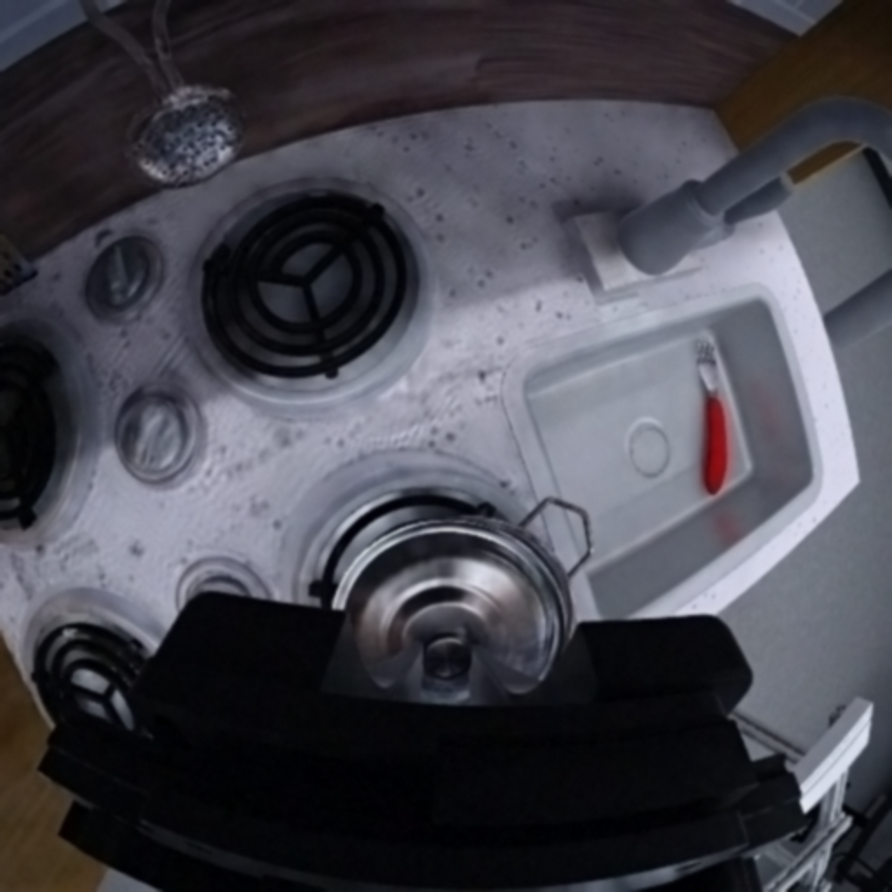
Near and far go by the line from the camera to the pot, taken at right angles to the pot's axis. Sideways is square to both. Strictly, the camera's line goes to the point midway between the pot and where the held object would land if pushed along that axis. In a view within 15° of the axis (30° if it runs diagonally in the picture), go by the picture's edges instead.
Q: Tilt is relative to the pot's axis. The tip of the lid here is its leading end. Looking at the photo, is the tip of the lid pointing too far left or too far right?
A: It's pointing too far right.

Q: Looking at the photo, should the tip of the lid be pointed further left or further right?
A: It should be pointed further left.

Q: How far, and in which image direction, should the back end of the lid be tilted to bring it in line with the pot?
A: 10° to the right

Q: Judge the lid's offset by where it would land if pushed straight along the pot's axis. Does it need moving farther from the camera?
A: Yes.

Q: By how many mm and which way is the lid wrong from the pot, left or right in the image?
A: 6.8 mm left
